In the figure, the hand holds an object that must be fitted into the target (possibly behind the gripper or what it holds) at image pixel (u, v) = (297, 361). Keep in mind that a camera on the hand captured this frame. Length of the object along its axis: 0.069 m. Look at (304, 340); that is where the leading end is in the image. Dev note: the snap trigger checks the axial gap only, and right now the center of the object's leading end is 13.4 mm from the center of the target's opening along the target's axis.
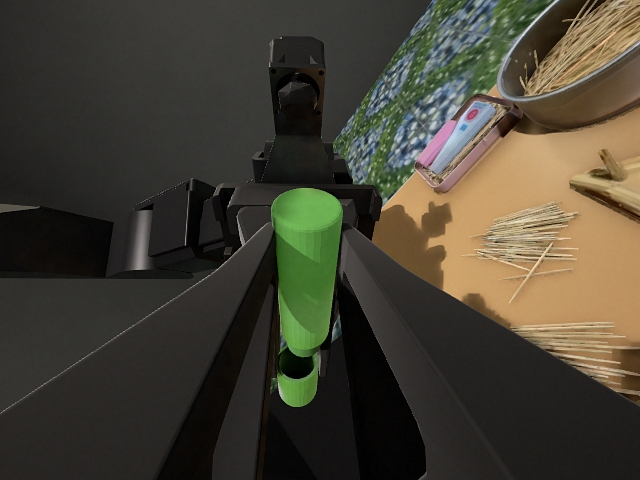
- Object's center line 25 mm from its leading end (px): (305, 304)
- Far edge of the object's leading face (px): (304, 324)
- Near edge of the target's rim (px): (297, 379)
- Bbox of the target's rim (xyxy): [279, 344, 315, 378]
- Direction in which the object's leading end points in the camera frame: [-0.04, 0.75, 0.66]
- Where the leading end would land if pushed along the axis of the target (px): (304, 357)
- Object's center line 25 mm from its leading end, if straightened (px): (305, 301)
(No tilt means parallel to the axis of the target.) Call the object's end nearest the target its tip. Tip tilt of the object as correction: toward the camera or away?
As correction, the tip should be tilted 4° toward the camera.
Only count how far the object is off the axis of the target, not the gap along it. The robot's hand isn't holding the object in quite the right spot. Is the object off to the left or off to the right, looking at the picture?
It's off to the right.
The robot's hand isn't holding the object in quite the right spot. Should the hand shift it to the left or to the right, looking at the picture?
It should shift it to the left.
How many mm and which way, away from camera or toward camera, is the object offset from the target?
1.5 mm away from the camera.
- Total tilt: 4°
